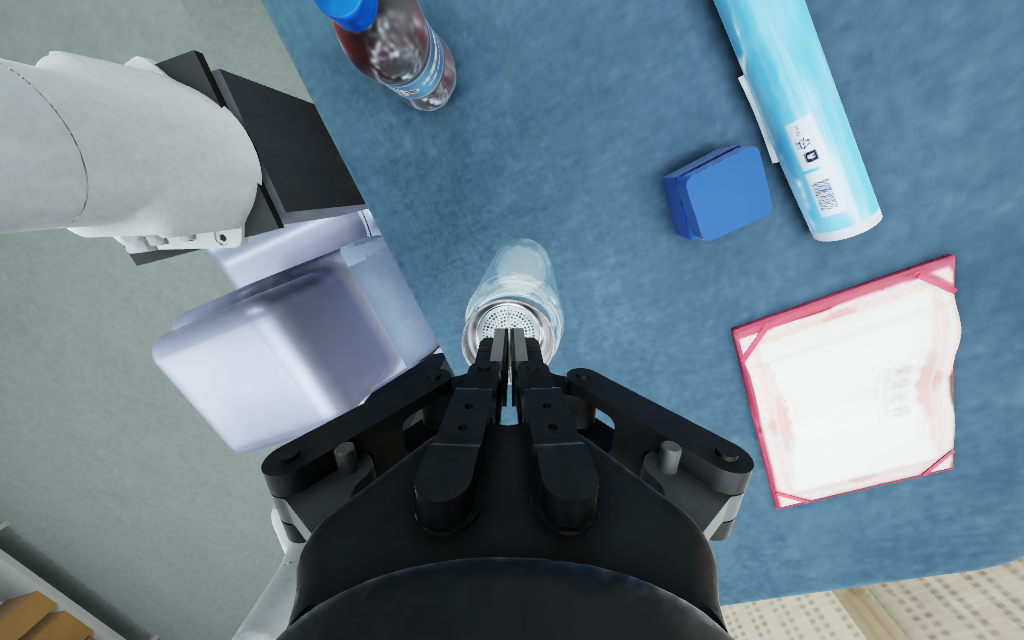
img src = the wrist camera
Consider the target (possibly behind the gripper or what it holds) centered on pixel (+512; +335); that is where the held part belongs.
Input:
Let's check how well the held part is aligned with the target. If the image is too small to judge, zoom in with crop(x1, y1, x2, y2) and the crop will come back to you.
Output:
crop(440, 220, 630, 410)
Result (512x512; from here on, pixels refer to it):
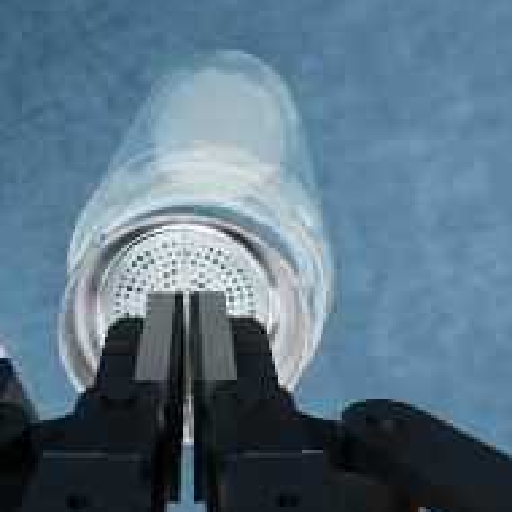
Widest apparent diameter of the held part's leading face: 199 px
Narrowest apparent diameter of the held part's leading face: 182 px
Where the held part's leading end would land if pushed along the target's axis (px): (187, 288)
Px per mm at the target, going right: 4.3
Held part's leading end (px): (184, 306)
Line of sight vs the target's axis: 25 degrees
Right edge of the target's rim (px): (308, 330)
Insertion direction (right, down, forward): [0.07, -0.38, 0.92]

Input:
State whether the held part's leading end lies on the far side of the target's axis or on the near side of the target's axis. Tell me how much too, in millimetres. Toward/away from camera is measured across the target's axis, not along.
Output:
Near side, 5.5 mm

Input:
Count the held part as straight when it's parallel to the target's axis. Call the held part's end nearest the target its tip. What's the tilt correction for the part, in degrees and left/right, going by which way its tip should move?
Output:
3° right

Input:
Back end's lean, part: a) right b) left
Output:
a
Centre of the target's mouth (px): (195, 312)

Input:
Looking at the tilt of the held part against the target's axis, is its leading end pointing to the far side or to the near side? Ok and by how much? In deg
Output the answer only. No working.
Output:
Far side, 2 degrees
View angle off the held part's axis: 23 degrees
